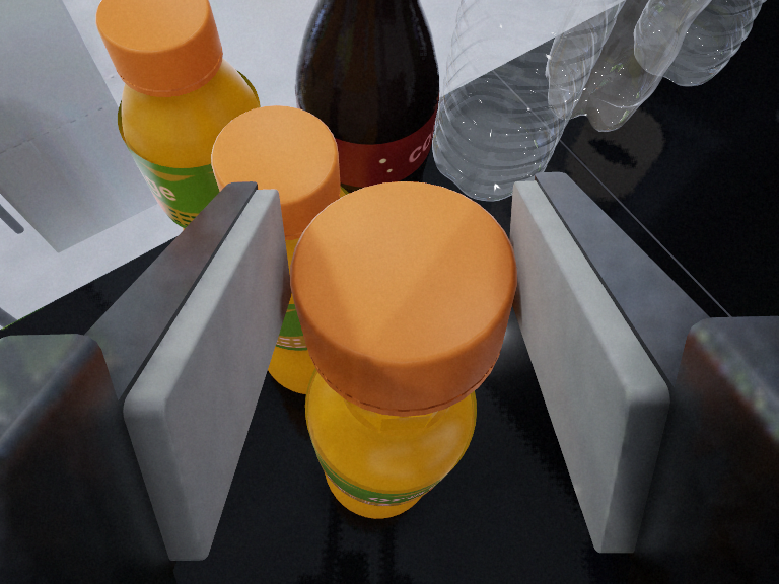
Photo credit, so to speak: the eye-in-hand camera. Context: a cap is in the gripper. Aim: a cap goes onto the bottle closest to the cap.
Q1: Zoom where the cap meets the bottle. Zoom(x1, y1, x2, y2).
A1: zoom(200, 130, 630, 560)
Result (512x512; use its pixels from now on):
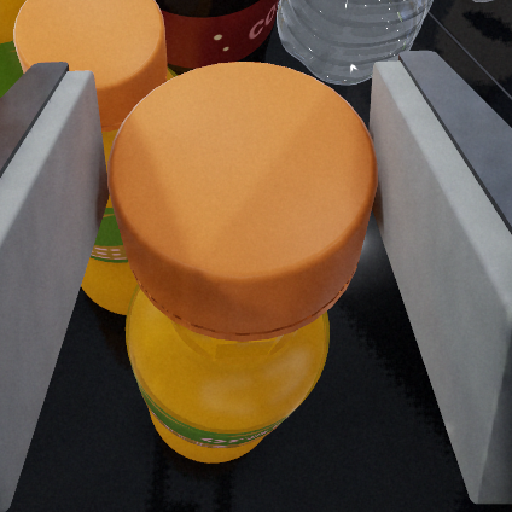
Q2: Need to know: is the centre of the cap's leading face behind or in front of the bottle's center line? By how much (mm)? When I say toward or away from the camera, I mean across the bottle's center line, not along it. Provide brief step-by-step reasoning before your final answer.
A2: Leading end at (243, 230), bottle at (239, 275)
Gap along the axis ≈ 35.2 mm
Pushed straight on, it lands at (228, 300)
Its miss has a component of 26.3 px toward the viewer
Scale that way ≈ 5.21 px/mm
Offset = 26.3 / 5.21 = 5.0 mm
Answer: in front, 5.0 mm
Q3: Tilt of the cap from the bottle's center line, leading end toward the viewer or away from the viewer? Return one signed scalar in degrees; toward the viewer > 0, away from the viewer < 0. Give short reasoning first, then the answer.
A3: Leading end at (243, 230)
10 mm back along its center line: (242, 191)
If it were straight, that would be at (249, 201)
The difference has a component of 8.4 px away from the viewer
At about 7.23 px/mm, that's 8.4 / 7.23 = 1.2 mm
Its top leans asin(1.2 / 10) = 7° that way, so its leading end points toward the viewer
Answer: 7
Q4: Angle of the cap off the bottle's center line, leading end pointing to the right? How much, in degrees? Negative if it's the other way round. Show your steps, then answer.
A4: Leading end at (243, 230)
10 mm back along its center line: (242, 191)
If it were straight, that would be at (249, 201)
The difference has a component of 8.6 px to the left
At about 7.95 px/mm, that's 8.6 / 7.95 = 1.1 mm
Its top leans asin(1.1 / 10) = 6° that way, so its leading end points to the right
Answer: 6
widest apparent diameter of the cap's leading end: 235 px
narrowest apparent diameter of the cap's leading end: 205 px
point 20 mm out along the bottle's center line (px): (248, 237)
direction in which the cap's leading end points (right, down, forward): [0.03, 0.53, 0.85]
